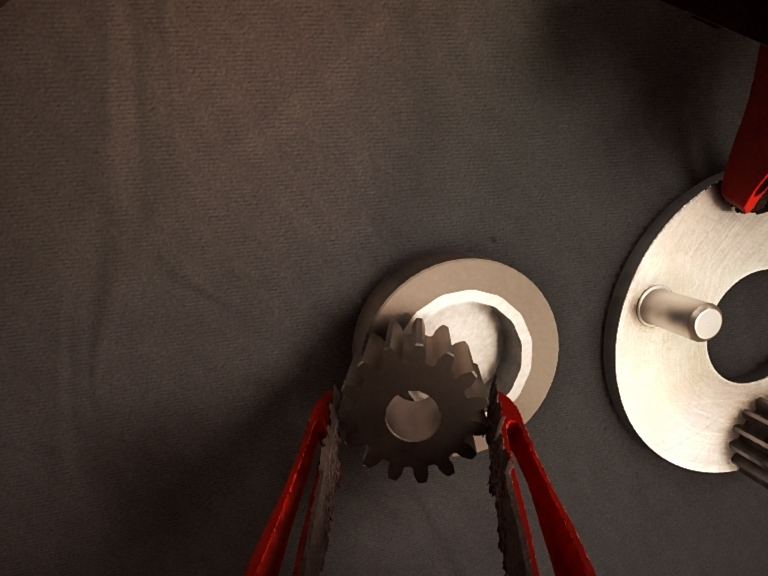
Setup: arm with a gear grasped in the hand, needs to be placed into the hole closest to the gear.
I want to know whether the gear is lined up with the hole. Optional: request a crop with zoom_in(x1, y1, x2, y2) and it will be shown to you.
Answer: zoom_in(200, 136, 640, 576)
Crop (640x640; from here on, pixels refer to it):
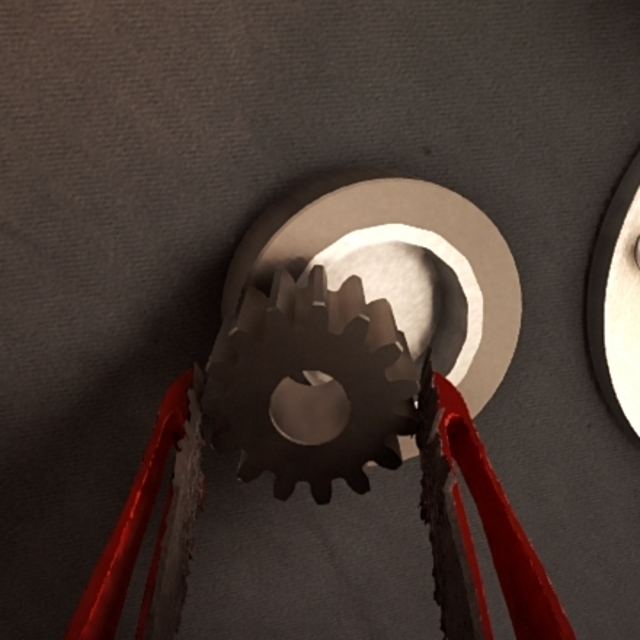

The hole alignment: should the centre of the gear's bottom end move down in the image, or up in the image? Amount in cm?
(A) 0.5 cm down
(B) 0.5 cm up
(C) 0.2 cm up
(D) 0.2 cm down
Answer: C

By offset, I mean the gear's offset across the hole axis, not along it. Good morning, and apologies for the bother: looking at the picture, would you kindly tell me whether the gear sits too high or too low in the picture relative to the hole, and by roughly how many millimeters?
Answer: Too low, by 2 mm

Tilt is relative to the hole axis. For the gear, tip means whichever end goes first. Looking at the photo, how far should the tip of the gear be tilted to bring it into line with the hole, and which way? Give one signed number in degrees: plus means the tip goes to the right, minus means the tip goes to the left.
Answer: -16°

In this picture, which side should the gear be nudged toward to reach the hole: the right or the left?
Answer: It should be nudged toward the right.
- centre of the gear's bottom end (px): [311, 354]
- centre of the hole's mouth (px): [384, 329]
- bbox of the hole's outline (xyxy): [295, 241, 468, 413]
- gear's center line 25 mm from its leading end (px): [309, 406]
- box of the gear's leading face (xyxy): [218, 264, 405, 439]
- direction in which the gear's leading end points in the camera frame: [0.07, -0.22, 0.97]
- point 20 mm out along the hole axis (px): [419, 363]
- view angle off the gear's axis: 23°
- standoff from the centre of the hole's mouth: 0.7 cm
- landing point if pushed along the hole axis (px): [303, 342]
